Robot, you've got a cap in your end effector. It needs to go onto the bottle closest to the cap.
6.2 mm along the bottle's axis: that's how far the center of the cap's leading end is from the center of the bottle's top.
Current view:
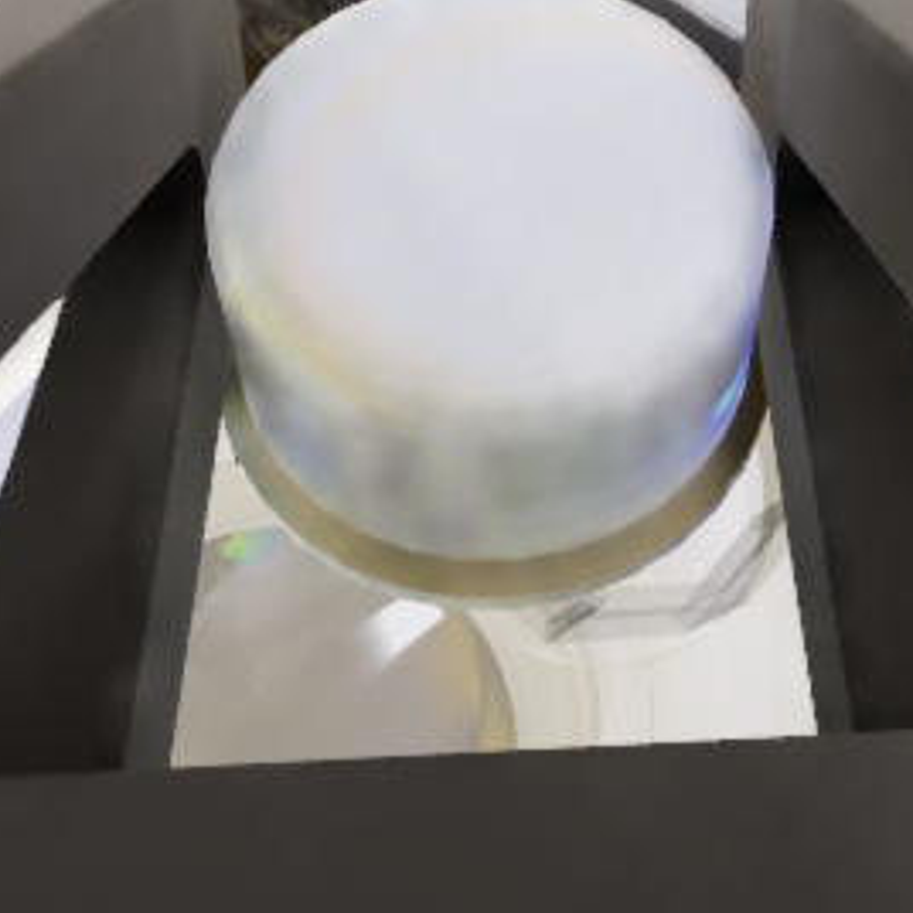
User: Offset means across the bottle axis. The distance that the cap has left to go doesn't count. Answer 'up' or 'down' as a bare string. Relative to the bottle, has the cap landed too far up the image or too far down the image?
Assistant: up
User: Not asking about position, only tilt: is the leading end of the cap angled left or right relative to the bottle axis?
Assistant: Right
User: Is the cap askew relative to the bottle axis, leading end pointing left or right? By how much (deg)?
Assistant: 12 deg right
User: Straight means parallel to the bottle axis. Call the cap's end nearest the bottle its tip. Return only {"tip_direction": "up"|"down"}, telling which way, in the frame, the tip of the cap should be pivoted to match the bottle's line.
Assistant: {"tip_direction": "up"}
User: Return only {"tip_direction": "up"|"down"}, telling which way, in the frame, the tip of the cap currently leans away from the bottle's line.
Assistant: {"tip_direction": "down"}
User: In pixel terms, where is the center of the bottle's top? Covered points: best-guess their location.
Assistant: [656, 418]
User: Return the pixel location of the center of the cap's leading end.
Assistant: [500, 352]
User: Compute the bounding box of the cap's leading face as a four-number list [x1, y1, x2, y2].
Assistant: [220, 140, 771, 609]
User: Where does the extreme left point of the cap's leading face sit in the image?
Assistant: [220, 359]
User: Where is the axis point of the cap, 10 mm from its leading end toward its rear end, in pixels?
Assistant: [496, 257]
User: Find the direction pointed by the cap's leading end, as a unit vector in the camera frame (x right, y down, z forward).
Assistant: [-0.08, 0.63, 0.77]
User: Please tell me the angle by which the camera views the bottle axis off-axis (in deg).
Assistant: 21
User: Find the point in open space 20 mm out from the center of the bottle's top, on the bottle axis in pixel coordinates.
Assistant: [753, 328]
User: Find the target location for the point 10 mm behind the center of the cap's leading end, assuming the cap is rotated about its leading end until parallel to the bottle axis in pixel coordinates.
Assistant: [534, 302]
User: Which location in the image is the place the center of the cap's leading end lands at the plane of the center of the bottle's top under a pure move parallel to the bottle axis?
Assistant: [481, 380]
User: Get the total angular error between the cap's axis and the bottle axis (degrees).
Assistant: 20
